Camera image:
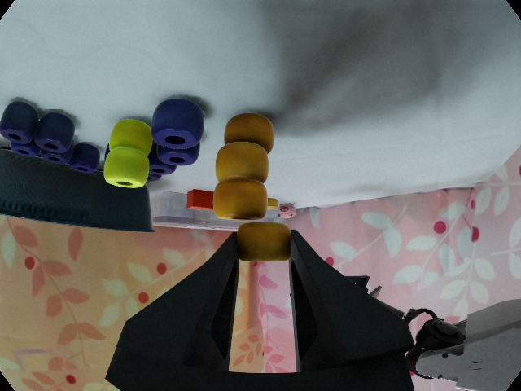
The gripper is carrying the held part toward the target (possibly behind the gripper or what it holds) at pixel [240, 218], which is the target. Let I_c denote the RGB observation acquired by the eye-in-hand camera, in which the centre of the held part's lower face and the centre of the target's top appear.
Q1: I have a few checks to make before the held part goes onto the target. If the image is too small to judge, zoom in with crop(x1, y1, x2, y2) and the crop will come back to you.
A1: crop(180, 170, 340, 330)
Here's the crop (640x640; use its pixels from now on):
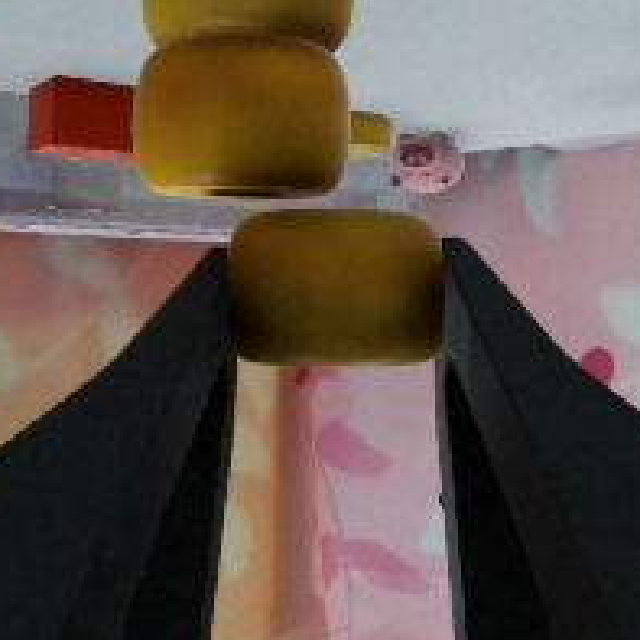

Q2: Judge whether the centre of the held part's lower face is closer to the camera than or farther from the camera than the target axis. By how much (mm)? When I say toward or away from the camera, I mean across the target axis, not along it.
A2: Unclear from this view: probably between 6.0 mm closer and 12.0 mm farther. A closer look or another angle would help.

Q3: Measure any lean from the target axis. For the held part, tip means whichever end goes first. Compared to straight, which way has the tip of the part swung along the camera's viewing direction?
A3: Away from the camera

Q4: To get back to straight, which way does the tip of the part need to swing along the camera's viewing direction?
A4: Toward the camera
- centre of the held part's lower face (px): (336, 218)
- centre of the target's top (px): (241, 193)
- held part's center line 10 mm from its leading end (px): (336, 296)
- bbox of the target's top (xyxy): [145, 184, 337, 201]
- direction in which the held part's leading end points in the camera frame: [0.01, -0.97, 0.25]
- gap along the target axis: 3.2 mm
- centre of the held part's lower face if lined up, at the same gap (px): (240, 218)
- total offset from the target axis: 12.4 mm
